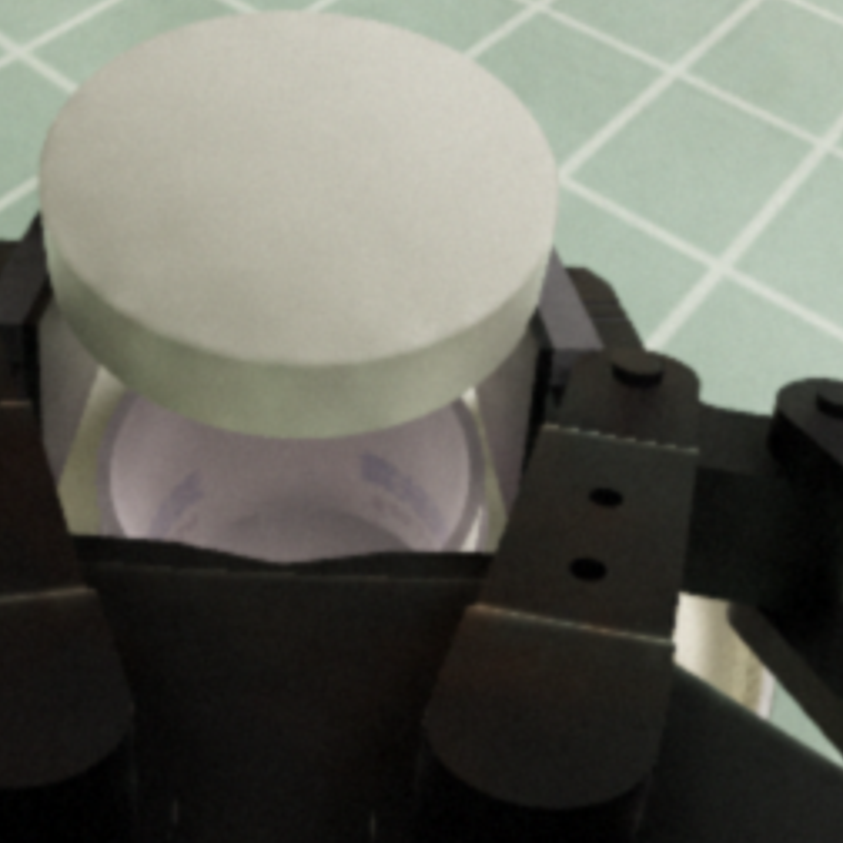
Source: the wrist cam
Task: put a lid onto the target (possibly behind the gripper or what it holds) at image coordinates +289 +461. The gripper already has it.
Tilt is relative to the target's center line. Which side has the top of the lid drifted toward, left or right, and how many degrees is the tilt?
Right, 3.3°

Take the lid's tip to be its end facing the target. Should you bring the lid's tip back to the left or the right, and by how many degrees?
The right, 3.3°

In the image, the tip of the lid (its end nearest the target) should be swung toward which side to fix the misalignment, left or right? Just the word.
right

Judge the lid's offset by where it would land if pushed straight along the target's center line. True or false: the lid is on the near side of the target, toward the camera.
False

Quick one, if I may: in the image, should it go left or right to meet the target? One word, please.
left

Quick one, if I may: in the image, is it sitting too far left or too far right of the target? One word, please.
right
